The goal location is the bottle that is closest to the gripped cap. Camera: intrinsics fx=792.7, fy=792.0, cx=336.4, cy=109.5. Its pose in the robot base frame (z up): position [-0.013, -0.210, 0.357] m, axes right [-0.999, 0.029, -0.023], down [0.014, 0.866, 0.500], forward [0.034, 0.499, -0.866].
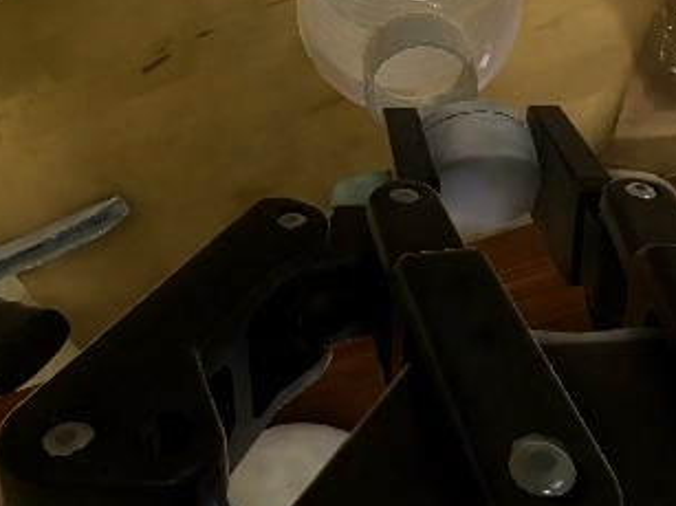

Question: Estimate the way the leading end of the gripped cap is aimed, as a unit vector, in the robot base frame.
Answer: [0.06, -0.25, -0.97]
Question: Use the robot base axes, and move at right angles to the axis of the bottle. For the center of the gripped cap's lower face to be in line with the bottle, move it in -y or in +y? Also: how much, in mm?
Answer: -y, 5.3 mm
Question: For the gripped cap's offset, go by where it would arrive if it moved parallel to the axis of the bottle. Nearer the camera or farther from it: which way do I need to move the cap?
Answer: Nearer the camera.
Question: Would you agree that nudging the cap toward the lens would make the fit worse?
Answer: No
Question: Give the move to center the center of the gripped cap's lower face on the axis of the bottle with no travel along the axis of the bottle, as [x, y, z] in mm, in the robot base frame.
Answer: [9.1, -5.3, 0.0]
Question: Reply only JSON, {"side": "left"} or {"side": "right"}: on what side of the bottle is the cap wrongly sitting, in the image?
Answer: {"side": "right"}
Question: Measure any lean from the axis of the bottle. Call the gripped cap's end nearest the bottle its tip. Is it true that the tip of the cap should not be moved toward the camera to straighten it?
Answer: Yes
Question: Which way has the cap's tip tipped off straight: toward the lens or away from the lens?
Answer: Toward the lens, by 15°.
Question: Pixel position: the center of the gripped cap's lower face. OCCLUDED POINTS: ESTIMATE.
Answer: (467, 142)
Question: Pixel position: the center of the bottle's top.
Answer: (421, 92)
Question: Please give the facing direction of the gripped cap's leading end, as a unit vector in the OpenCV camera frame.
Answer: [-0.05, -0.70, 0.71]
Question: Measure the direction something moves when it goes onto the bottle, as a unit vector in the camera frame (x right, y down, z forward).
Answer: [0.02, -0.50, 0.87]
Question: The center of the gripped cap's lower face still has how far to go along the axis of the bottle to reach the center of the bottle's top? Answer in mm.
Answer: 13.1 mm
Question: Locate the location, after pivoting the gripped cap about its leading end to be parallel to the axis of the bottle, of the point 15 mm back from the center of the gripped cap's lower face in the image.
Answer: (476, 183)
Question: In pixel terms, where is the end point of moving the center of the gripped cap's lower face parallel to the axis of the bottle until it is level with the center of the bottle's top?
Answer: (460, 112)
